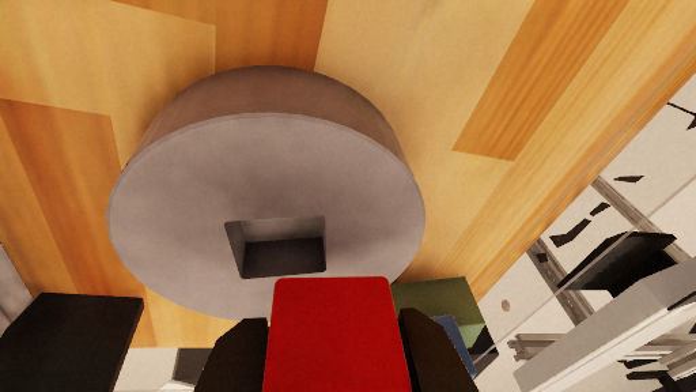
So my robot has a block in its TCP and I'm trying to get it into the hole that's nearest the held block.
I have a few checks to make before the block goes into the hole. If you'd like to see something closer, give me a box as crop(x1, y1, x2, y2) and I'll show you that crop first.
crop(160, 102, 450, 392)
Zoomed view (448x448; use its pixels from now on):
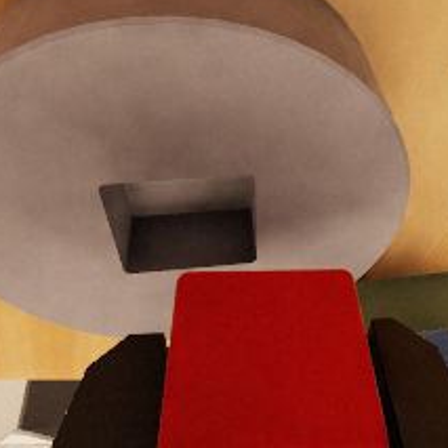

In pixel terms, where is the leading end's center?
(263, 314)

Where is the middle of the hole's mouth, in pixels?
(185, 228)

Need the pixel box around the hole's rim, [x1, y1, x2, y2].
[96, 174, 256, 274]

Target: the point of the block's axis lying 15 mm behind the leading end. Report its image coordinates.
(266, 396)

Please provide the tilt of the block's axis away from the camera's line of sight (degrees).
59

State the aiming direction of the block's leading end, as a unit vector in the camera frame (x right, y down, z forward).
[-0.07, -0.65, 0.76]

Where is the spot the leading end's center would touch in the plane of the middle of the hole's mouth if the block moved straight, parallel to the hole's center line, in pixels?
(254, 219)

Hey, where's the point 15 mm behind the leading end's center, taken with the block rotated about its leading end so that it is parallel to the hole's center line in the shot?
(272, 397)

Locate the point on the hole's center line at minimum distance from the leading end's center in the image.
(182, 325)

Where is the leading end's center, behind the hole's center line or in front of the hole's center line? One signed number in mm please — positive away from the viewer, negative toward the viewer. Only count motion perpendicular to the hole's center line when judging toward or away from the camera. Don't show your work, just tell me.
-1

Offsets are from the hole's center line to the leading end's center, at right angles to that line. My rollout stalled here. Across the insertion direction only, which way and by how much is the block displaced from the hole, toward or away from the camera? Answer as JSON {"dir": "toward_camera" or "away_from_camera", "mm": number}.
{"dir": "toward_camera", "mm": 1}

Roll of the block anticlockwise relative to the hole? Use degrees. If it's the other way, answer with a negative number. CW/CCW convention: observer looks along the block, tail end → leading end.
-2

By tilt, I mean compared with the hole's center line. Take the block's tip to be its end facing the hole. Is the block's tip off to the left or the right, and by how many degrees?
The right, 4°

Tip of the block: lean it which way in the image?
Left

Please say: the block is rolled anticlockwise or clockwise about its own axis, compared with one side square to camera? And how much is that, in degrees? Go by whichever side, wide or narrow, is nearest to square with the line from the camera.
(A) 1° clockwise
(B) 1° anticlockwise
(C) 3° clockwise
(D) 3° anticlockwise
C

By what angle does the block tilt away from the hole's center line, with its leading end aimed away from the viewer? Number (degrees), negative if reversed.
1
